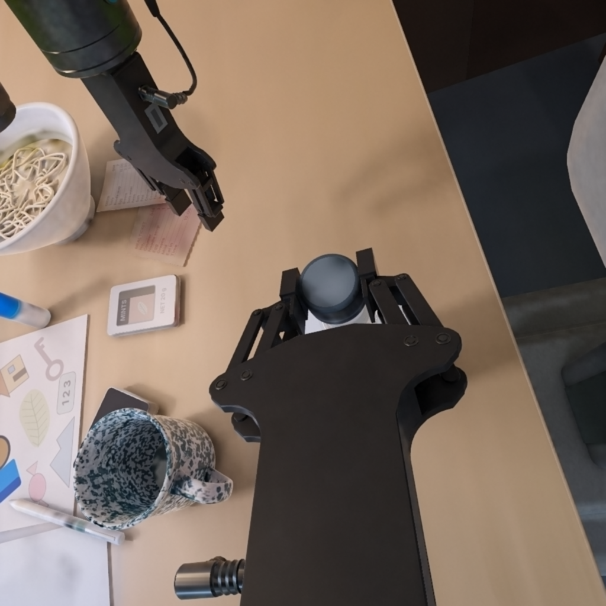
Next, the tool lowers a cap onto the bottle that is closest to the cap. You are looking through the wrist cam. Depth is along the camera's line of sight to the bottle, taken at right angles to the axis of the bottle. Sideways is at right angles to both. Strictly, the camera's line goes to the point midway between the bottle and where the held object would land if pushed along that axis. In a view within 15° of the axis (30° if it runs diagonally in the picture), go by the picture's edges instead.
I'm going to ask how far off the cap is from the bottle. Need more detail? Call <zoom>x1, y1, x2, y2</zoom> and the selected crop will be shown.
<zoom>290, 260, 390, 360</zoom>
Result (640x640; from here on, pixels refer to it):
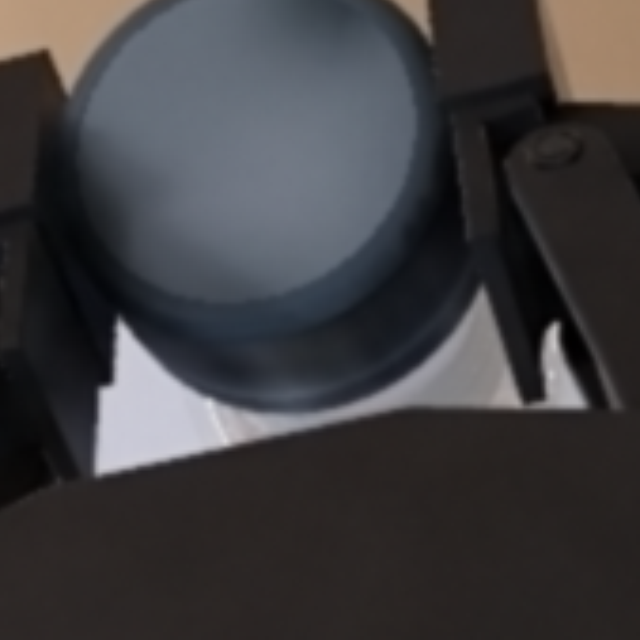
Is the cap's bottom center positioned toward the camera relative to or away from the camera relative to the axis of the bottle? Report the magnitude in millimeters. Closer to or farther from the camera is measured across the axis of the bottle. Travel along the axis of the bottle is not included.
away, 2 mm
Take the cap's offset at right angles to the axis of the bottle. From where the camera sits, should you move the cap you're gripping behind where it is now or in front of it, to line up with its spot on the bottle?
In front
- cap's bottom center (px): (301, 229)
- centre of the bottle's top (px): (333, 281)
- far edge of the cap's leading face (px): (217, 80)
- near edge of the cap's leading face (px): (392, 388)
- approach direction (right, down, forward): [0.27, 0.32, 0.91]
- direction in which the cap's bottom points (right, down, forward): [0.31, 0.35, 0.88]
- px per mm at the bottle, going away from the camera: 11.6
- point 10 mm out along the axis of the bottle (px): (310, 240)
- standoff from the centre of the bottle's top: 7 mm
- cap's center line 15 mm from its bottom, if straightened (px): (262, 159)
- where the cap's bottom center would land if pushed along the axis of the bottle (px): (318, 258)
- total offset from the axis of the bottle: 2 mm
